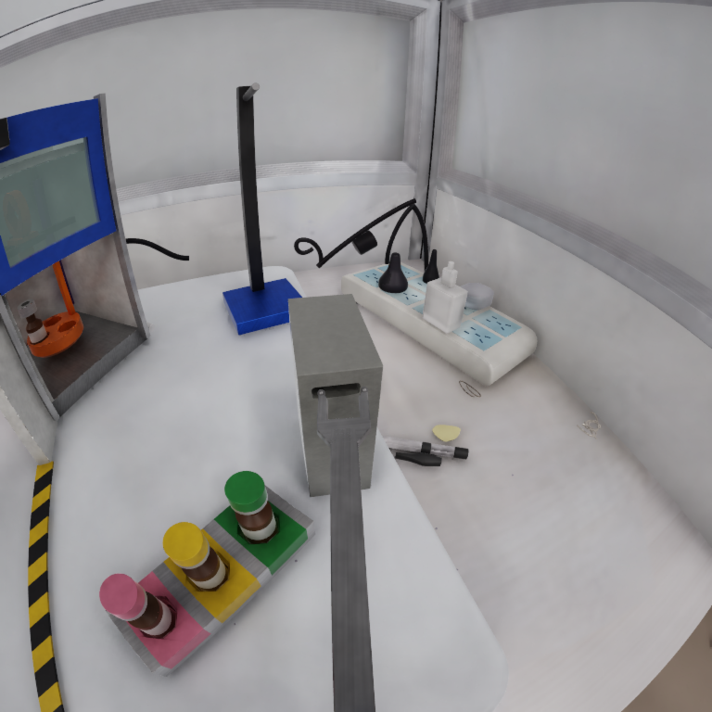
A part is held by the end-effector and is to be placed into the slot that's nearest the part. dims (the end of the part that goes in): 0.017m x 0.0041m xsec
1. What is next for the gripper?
Swing the part's rear end 9.2 degrees to the right, pivoting on its leading end. Twist it 5.0 degrees clockwise, as seen from its rear end. Move the part 2.4 mm to the left and 10.4 mm away from the viewer. Then slide it straight in.
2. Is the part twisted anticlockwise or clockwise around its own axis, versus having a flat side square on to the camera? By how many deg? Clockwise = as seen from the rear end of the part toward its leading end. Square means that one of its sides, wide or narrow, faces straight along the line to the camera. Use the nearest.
Anticlockwise, 3.4 degrees
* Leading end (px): [342, 389]
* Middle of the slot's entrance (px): [336, 391]
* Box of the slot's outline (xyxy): [311, 383, 360, 398]
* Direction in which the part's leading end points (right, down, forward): [-0.04, -0.60, 0.80]
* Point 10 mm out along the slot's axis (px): [340, 409]
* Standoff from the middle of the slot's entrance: 11.4 mm
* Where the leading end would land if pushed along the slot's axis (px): [337, 369]
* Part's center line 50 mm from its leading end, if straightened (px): [379, 521]
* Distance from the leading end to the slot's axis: 10.7 mm
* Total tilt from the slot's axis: 9.3 degrees
